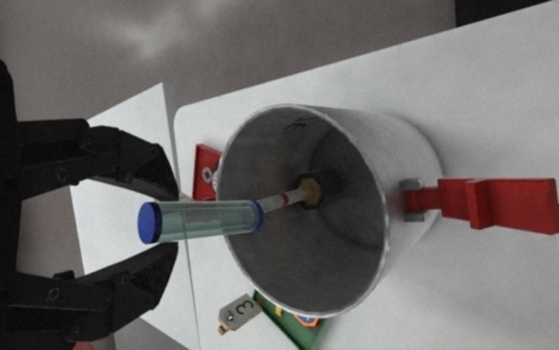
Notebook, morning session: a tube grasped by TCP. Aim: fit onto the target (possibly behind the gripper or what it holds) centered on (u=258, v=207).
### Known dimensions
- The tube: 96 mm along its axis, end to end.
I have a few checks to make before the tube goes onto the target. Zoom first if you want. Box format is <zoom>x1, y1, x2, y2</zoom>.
<zoom>190, 140, 290, 240</zoom>
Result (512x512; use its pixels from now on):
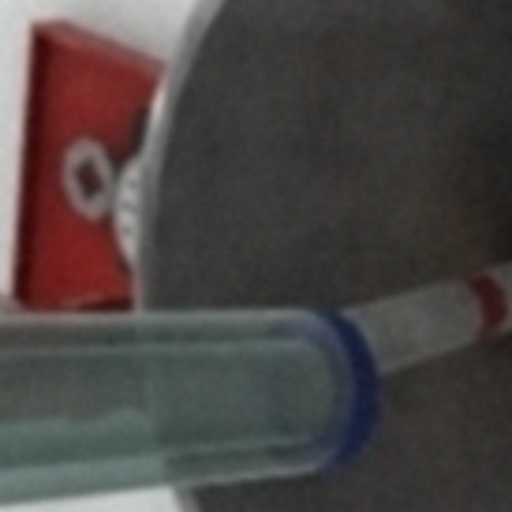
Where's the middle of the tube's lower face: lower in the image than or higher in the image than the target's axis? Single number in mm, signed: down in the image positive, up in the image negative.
6
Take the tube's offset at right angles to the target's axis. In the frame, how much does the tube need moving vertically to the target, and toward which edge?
6 mm, toward the top edge
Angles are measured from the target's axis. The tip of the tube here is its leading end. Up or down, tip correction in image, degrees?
Up 11°
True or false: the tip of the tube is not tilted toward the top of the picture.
True
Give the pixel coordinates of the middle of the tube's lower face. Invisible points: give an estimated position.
(325, 389)
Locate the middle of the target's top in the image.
(351, 345)
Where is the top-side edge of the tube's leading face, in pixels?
(313, 312)
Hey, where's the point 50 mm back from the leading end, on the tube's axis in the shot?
(80, 405)
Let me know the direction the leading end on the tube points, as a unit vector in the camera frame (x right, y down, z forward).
[0.68, 0.06, 0.73]
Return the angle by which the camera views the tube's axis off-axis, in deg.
48°
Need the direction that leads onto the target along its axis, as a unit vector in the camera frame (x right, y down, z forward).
[0.64, -0.13, 0.76]
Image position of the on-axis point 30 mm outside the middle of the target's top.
(224, 385)
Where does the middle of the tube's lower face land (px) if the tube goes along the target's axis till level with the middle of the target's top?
(351, 380)
